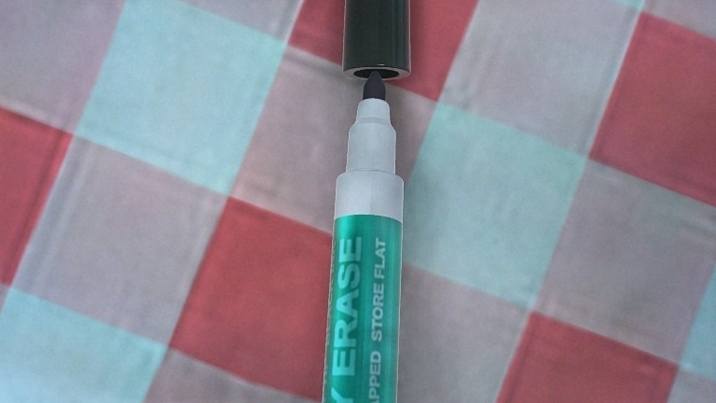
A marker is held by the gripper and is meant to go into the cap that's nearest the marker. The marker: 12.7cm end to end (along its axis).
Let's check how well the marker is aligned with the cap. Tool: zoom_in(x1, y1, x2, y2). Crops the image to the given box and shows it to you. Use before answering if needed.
zoom_in(270, 20, 430, 180)
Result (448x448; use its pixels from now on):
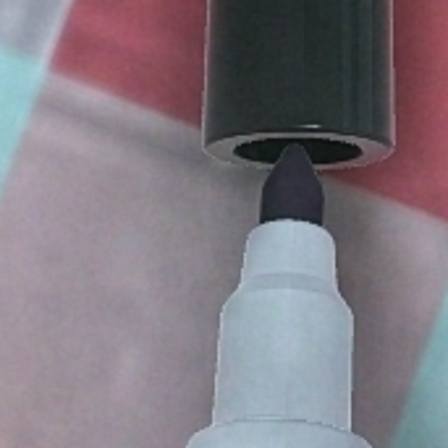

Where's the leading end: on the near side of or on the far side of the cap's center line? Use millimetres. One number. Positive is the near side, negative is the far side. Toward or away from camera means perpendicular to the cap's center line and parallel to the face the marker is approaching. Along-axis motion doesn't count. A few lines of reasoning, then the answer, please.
Leading end at [295, 146], cap at [297, 151]
Gap along the axis ≈ 1.1 mm
Pushed straight in, it lands at [295, 133]
Its miss has a component of 18.2 px to the near side
Scale that way ≈ 2.55 px/mm
Offset = 18.2 / 2.55 = 7.1 mm
So: +7.1

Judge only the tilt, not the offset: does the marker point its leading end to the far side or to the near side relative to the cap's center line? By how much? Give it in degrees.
Far side, 16°
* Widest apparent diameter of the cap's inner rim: 128 px
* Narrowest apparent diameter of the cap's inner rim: 27 px
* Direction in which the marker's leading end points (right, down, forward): [0.05, -0.95, 0.30]
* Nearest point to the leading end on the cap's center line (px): [297, 164]
